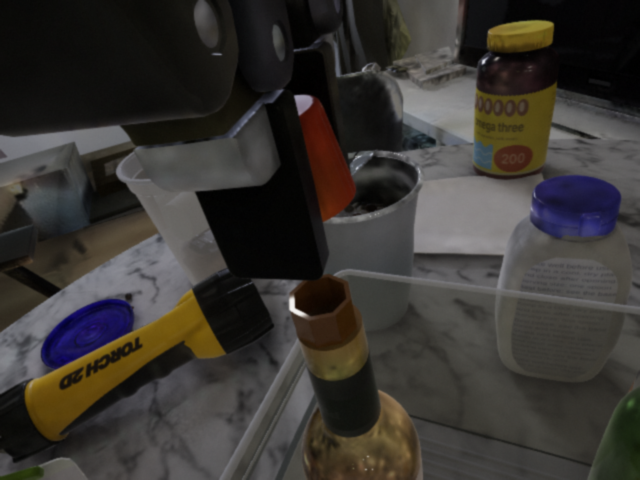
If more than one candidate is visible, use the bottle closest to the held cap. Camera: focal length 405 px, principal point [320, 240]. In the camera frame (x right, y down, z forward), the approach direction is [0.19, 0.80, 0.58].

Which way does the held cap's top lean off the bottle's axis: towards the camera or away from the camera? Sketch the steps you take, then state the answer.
Bottom at [307, 203]
10 mm back along its center line: [292, 163]
If it were straight, that would be at [297, 163]
The difference has a component of 1.1 px away from the camera
At about 1.93 px/mm, that's 1.1 / 1.93 = 0.6 mm
Its top leans asin(0.6 / 10) = 3° that way, so its bottom points towards the camera
Answer: Away
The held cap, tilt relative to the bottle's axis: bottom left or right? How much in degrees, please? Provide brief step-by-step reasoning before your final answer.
Bottom at [307, 203]
10 mm back along its center line: [292, 163]
If it were straight, that would be at [297, 163]
The difference has a component of 5.2 px left
At about 4.65 px/mm, that's 5.2 / 4.65 = 1.1 mm
Its top leans asin(1.1 / 10) = 6° that way, so its bottom points right
Answer: 6° right
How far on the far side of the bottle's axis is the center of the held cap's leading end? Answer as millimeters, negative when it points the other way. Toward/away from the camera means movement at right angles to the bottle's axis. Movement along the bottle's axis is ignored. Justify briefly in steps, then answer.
Bottom at [307, 203], bottle at [319, 295]
Gap along the axis ≈ 33.6 mm
Pushed straight on, it lands at [332, 306]
Its miss has a component of 13.0 px towards the camera
Scale that way ≈ 2.48 px/mm
Offset = 13.0 / 2.48 = 5.2 mm
Answer: -5.2
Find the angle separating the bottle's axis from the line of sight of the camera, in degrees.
47
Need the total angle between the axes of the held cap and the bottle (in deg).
7
